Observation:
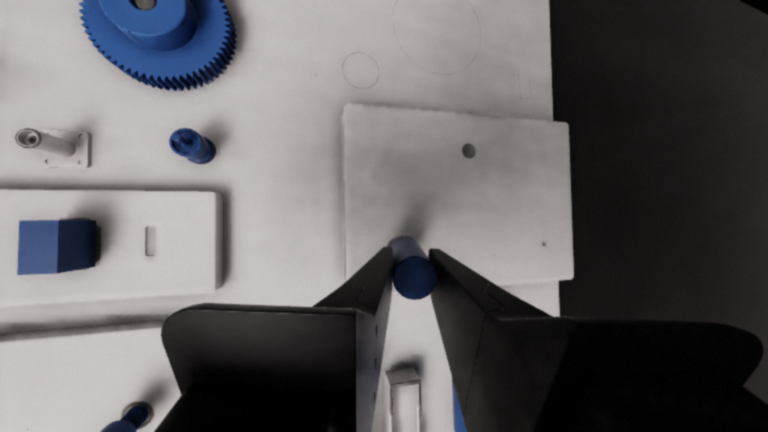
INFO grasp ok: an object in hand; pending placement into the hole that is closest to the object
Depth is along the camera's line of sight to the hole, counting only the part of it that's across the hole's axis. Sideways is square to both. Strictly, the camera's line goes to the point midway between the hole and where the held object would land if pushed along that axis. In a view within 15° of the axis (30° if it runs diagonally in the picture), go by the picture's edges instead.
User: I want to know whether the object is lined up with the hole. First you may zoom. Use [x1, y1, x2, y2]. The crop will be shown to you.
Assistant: [360, 200, 480, 320]
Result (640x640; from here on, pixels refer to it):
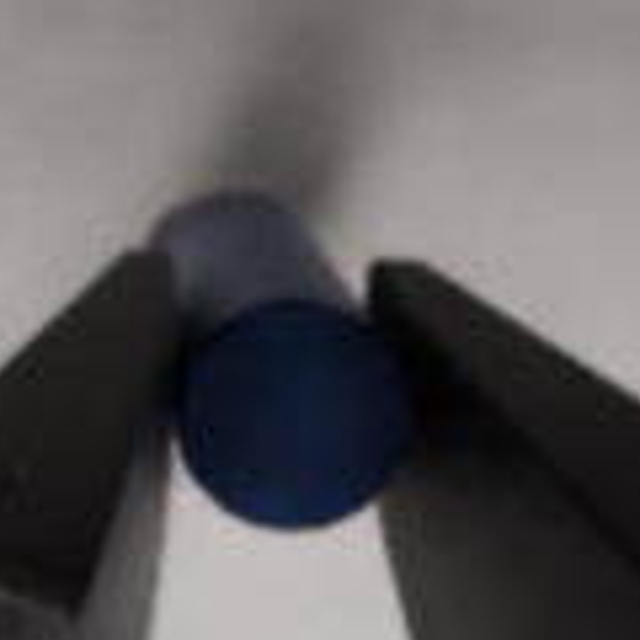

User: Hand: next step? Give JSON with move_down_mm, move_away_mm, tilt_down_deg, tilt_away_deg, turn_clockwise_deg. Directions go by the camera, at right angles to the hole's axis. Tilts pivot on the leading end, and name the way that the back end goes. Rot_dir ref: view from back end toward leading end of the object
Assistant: {"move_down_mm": 1.1, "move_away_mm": -1.2, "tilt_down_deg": -10, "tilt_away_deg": 10, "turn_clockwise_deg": 0}

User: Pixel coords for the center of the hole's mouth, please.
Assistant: (219, 270)

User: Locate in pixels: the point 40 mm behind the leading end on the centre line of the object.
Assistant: (283, 378)

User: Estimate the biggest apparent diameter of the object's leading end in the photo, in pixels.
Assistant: 154 px

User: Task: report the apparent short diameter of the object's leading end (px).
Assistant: 151 px

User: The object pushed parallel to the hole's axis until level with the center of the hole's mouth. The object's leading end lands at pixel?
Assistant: (233, 263)

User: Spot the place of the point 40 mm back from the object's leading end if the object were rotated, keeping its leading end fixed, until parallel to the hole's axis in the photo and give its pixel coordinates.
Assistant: (401, 322)

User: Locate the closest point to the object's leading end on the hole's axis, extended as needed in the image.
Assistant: (226, 273)
